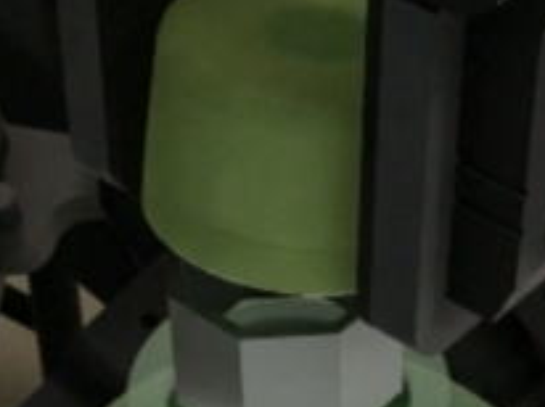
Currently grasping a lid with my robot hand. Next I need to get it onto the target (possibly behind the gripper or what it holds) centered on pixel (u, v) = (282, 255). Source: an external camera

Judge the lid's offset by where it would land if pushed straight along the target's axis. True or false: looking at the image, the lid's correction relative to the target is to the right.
False
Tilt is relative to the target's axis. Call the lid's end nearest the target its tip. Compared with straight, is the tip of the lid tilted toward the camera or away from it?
The tip is tilted 9° toward the camera.
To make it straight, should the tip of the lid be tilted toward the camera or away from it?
The tip should be tilted 9° away from the camera.
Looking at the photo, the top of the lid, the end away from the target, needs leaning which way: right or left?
left
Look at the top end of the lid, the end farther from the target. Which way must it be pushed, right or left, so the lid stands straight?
Left
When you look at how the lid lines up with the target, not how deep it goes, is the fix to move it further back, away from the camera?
Yes
